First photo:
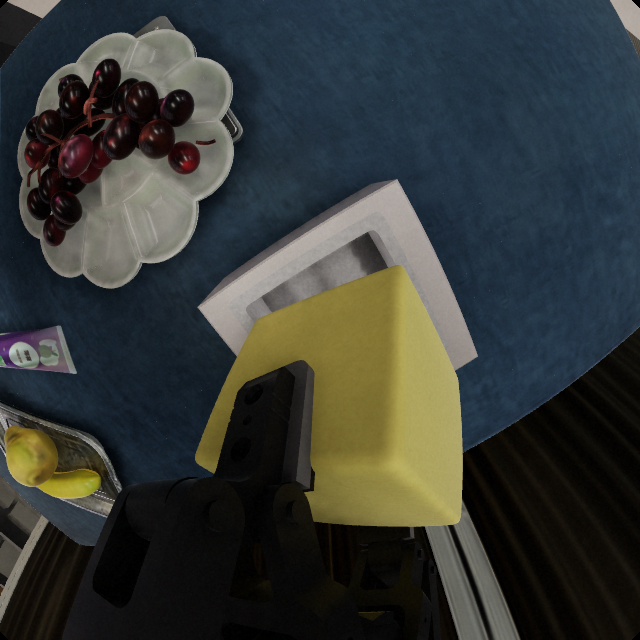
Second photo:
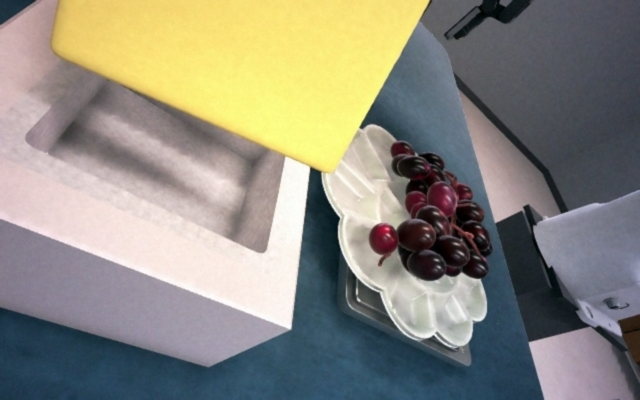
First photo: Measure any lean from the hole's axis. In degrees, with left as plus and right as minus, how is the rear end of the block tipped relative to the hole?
+21°
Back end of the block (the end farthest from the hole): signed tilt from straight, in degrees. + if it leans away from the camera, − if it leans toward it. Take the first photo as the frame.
16°
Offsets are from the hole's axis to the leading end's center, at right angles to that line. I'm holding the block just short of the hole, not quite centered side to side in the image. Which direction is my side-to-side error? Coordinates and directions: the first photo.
Rightward.
